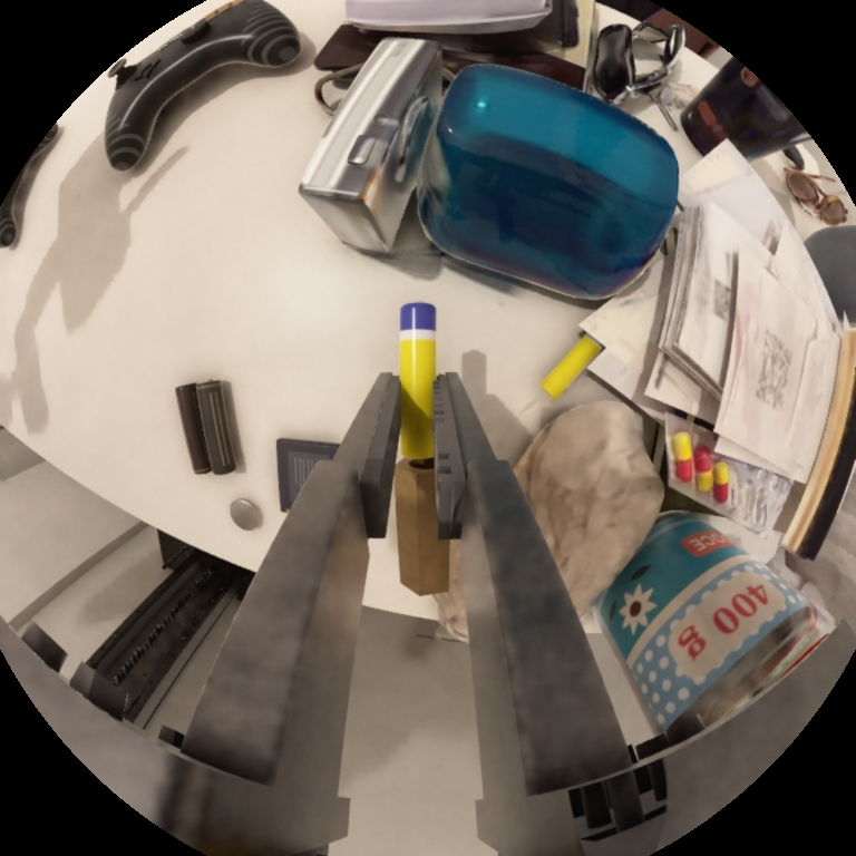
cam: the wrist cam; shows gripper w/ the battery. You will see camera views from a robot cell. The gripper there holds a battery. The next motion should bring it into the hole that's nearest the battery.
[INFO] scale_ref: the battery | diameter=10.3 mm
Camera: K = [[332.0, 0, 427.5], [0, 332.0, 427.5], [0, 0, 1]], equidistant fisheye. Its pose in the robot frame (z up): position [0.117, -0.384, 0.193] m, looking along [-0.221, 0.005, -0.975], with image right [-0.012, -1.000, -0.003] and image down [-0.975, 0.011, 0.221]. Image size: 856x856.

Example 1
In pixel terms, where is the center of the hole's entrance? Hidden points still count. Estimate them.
(426, 463)
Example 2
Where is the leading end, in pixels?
(418, 456)
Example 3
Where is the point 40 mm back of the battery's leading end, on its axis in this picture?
(418, 316)
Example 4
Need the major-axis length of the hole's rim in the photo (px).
36 px
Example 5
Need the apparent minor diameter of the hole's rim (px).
12 px
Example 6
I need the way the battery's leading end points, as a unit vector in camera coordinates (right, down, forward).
[0.00, 0.99, 0.15]
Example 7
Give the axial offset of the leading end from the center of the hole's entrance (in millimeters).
3.4 mm
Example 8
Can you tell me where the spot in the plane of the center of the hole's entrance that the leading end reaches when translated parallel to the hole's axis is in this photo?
(418, 467)
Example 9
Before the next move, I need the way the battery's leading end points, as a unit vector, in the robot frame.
[-1.00, 0.01, 0.08]
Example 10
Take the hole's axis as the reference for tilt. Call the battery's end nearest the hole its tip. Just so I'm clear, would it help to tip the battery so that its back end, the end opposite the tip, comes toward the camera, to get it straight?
Yes
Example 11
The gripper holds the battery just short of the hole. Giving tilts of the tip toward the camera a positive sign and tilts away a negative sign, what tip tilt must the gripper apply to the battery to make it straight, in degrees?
-4°
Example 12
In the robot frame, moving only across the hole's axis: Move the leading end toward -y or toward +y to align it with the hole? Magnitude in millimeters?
-y, 2.3 mm
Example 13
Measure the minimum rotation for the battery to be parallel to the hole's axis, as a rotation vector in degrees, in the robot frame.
[0, -4, 1]
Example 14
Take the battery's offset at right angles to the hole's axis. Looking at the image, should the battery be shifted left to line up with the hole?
No
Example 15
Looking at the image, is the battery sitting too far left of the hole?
Yes
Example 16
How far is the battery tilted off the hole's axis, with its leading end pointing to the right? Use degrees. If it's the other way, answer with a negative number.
-1
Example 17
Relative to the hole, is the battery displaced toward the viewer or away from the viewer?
Toward the viewer
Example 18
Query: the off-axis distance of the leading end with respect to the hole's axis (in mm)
4.4 mm
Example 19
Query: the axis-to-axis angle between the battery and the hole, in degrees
4°
